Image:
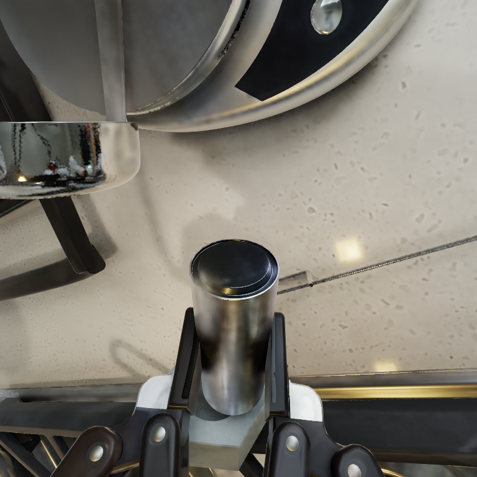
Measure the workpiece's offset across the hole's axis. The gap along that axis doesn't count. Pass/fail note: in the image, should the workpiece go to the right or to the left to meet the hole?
To the left
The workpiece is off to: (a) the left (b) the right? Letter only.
b
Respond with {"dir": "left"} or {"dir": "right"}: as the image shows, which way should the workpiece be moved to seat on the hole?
{"dir": "left"}
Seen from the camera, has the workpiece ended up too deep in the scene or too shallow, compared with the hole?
Too shallow
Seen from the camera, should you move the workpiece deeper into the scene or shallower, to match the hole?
Deeper
